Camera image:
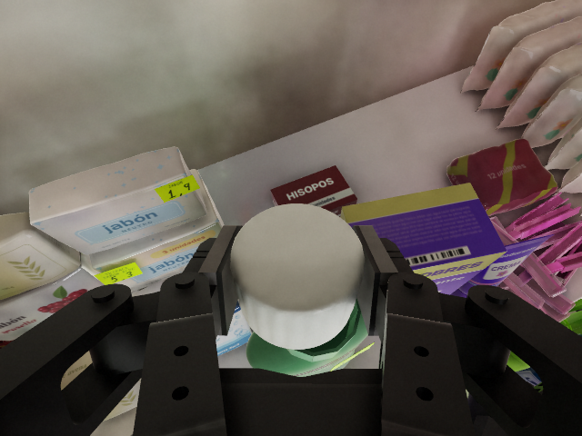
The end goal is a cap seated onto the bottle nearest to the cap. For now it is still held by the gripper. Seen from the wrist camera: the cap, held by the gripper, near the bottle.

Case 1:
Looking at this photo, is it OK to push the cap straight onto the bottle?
Not yet. Swing the cap's upper end 2.1° to the left and 9.4° toward the bottom of the picture, pivoting on its lower end. Shift the cap 7.2 mm to the right and 2.7 mm toward the bottom of the picture. Then push it straight on.
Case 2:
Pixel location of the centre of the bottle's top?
x=314, y=307
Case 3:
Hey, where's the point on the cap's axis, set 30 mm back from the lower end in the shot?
x=298, y=256
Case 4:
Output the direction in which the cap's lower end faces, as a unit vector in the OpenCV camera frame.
[0.00, 0.59, 0.81]
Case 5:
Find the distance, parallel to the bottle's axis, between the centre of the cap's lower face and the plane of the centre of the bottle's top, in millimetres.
Hard to tell when looking along the axis: probably 7 to 22 mm. A look from the side would help.
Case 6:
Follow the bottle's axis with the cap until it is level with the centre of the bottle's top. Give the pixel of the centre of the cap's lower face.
x=297, y=301
